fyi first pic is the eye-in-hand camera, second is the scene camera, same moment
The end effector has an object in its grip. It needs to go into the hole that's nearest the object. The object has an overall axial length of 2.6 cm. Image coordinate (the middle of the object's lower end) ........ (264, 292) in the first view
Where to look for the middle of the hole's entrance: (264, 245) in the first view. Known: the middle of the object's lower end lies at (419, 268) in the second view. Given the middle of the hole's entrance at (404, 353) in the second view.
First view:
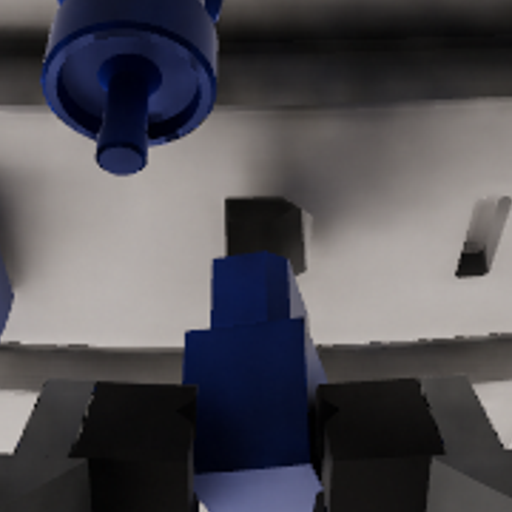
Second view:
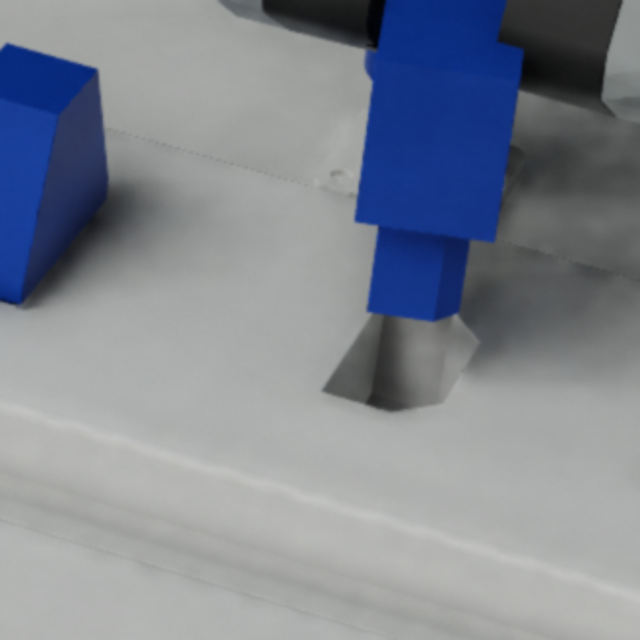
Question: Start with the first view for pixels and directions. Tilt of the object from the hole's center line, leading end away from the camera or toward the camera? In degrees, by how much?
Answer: Toward, 1°
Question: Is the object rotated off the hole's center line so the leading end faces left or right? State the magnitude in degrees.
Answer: Right, 1°
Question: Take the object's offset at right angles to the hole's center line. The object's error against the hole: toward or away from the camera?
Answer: Toward
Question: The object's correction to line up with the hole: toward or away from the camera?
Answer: Away
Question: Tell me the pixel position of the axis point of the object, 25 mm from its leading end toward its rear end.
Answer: (267, 495)
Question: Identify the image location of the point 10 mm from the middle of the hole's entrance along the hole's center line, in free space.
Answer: (266, 313)
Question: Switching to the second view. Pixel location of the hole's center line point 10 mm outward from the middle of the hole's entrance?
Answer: (420, 258)
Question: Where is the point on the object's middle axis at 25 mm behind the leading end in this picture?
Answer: (454, 22)
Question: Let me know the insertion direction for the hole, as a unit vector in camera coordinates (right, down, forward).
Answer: [-0.14, 0.80, 0.58]
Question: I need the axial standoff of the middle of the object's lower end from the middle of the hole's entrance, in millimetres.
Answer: 8.0 mm
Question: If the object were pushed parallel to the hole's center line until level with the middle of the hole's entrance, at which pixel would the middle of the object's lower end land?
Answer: (406, 344)
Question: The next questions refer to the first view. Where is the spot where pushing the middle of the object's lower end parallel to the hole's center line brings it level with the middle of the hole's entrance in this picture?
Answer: (262, 237)
